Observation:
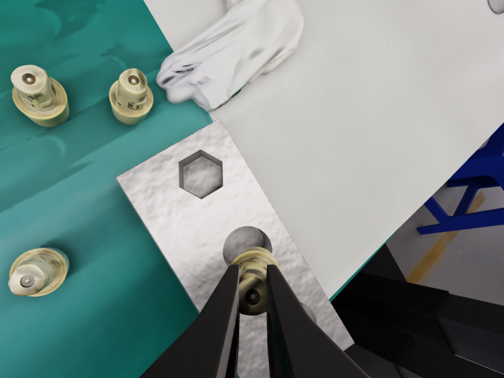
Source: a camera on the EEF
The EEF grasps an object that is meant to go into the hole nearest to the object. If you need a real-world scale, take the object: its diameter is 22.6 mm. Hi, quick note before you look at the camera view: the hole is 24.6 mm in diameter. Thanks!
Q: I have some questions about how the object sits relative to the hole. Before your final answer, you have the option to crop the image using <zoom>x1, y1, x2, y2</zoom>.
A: <zoom>200, 190, 320, 310</zoom>
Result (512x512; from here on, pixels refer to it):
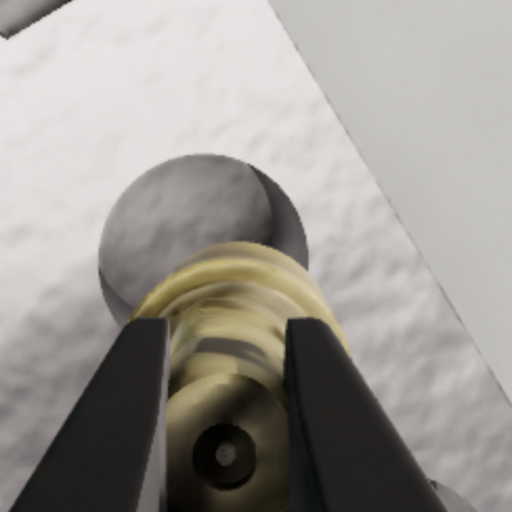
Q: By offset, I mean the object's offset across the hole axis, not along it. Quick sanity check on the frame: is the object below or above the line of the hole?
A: Below
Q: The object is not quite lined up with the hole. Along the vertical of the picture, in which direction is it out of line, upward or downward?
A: Downward
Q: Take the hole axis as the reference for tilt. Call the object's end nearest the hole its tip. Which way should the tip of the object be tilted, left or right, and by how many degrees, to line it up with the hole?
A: Left, 10 degrees
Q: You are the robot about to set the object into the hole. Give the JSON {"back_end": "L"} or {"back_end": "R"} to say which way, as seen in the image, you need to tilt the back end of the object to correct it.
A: {"back_end": "R"}
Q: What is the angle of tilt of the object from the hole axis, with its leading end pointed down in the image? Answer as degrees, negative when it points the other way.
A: 0
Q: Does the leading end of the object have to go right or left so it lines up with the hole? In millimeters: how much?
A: Left, 2.7 mm
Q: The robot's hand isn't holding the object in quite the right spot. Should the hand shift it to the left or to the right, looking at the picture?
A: It should shift it to the left.
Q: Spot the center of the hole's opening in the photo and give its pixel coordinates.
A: (204, 260)
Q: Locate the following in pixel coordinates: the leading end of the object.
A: (241, 335)
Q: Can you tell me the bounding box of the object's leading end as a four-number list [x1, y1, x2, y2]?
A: [148, 240, 334, 430]
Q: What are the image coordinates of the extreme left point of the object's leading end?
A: (146, 334)
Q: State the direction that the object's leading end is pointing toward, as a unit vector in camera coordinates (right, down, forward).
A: [0.05, 0.03, 1.00]
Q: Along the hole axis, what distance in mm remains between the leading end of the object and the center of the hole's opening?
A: Unclear from nearly end-on: about 0 to 14 mm. A side view would settle it.
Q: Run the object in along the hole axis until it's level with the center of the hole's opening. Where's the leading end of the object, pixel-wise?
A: (227, 313)
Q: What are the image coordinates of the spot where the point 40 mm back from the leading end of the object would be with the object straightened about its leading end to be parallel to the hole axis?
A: (316, 454)
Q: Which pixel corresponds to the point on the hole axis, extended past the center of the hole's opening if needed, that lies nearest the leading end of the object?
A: (216, 278)
